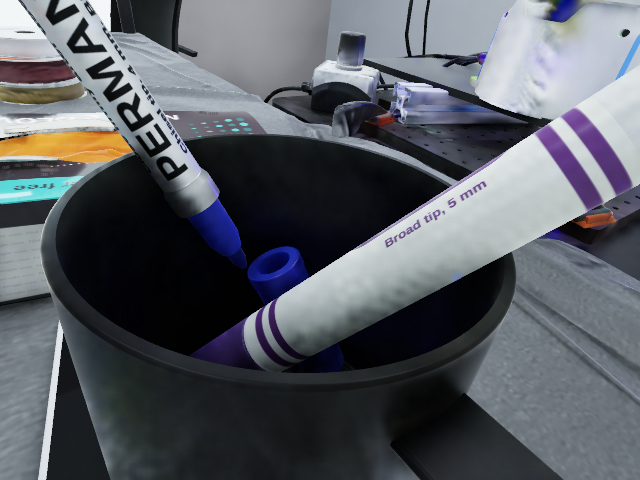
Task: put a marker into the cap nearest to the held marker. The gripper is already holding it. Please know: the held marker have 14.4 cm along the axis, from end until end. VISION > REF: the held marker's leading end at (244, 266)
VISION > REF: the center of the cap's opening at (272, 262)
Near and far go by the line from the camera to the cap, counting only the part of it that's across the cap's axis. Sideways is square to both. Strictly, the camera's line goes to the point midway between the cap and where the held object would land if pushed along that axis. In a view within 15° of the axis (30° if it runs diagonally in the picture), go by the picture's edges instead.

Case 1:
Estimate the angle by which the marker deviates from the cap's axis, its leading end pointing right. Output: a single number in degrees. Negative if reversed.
5.5
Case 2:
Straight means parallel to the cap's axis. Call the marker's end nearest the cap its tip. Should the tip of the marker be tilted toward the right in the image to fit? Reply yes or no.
no
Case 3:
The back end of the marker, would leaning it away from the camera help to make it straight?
Yes
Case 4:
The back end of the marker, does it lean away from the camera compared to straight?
No
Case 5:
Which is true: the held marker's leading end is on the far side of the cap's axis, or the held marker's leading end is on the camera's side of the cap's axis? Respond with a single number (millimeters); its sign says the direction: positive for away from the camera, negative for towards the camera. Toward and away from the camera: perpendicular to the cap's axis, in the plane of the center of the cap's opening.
-0.8
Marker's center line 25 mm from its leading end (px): (193, 195)
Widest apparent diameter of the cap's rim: 34 px
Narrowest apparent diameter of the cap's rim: 17 px
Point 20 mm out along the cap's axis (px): (242, 201)
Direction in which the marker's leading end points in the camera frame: [0.38, 0.72, 0.59]
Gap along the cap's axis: 3.3 mm
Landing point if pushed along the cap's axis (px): (249, 276)
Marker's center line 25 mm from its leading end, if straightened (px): (201, 187)
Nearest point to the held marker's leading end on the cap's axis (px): (268, 253)
